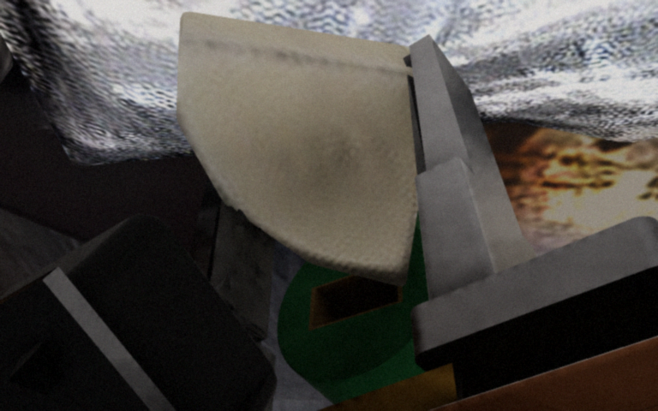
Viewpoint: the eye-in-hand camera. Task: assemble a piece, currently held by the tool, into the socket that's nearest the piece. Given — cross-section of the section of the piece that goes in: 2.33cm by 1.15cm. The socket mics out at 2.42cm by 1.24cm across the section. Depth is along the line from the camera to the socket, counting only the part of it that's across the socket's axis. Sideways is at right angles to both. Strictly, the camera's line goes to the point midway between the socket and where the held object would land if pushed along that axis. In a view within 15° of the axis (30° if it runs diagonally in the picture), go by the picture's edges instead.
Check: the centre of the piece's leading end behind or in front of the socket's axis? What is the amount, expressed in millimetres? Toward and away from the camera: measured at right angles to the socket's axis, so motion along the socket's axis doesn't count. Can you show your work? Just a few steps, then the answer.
Leading end at [398, 268], socket at [354, 294]
Gap along the axis ≈ 4.0 mm
Pushed straight in, it lands at [406, 277]
Its miss has a component of 21.8 px toward the viewer
Scale that way ≈ 2.85 px/mm
Offset = 21.8 / 2.85 = 7.6 mm
=> In front, 7.6 mm
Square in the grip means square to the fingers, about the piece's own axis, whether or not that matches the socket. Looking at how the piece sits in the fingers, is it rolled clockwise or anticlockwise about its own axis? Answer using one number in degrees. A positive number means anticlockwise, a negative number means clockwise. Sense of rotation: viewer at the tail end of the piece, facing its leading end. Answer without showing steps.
11
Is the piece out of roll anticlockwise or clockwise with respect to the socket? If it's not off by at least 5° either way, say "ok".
Anticlockwise
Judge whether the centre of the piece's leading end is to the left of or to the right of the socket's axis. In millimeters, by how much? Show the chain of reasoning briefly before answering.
Leading end at [398, 268], socket at [354, 294]
Gap along the axis ≈ 4.0 mm
Pushed straight in, it lands at [406, 277]
Its miss has a component of 49.8 px to the right
Scale that way ≈ 4.05 px/mm
Offset = 49.8 / 4.05 = 12.3 mm
=> Right, 12.3 mm
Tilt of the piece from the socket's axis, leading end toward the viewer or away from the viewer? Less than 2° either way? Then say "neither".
neither
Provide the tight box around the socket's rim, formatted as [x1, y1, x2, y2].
[312, 260, 398, 328]
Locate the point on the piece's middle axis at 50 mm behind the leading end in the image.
[281, 127]
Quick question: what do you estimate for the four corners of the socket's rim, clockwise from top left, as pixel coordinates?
[315, 288], [396, 260], [398, 300], [312, 328]
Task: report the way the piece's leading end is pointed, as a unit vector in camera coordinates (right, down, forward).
[0.52, 0.61, 0.60]
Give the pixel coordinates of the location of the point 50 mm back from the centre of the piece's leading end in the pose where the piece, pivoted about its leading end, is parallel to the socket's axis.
[281, 126]
